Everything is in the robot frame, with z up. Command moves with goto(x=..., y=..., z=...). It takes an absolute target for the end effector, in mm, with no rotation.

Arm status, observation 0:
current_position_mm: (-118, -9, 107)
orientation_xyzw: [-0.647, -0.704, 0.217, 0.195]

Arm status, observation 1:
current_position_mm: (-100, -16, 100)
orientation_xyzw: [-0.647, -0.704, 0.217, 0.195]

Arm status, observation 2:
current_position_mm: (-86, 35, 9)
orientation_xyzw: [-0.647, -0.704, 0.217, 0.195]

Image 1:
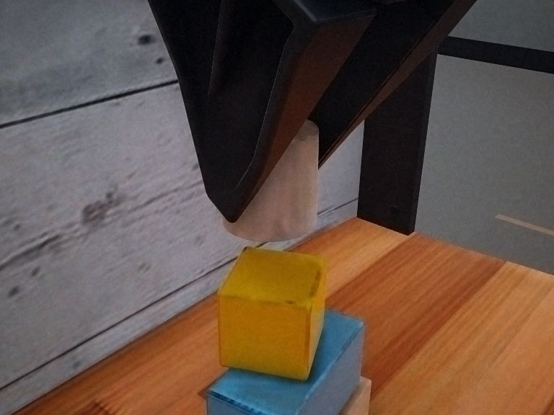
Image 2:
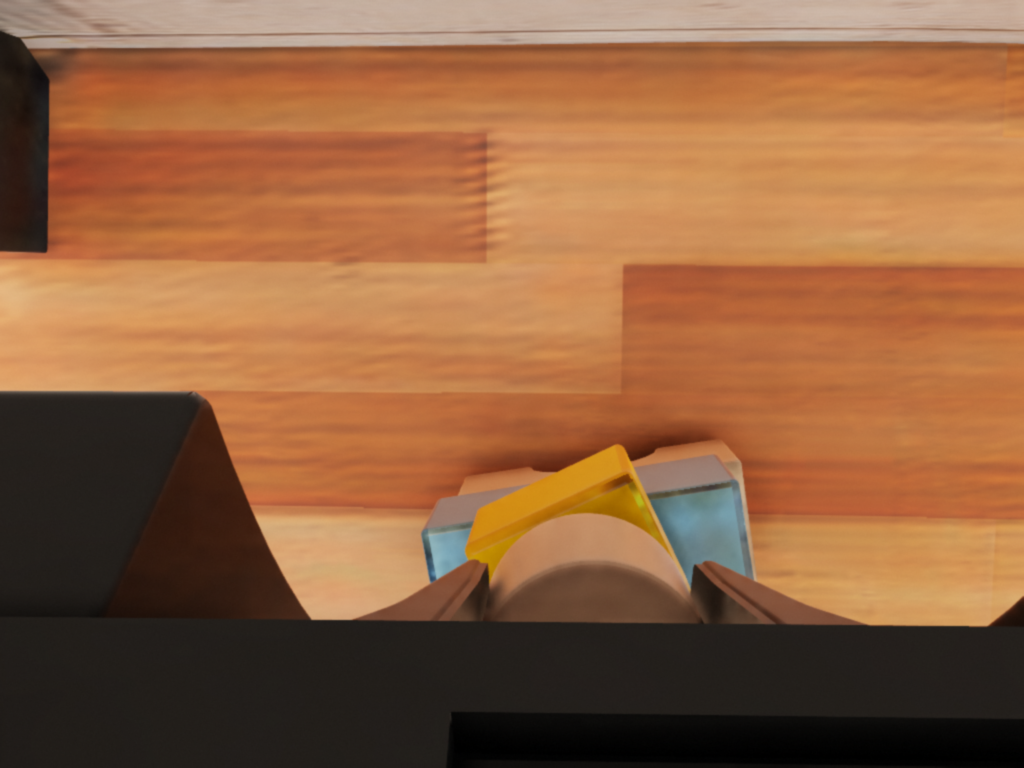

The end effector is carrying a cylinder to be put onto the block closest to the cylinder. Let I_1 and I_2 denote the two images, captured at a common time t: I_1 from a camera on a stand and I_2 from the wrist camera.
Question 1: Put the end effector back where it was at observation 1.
goto(x=-100, y=-16, z=100)
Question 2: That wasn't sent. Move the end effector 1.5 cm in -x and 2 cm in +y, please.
goto(x=-101, y=55, z=9)
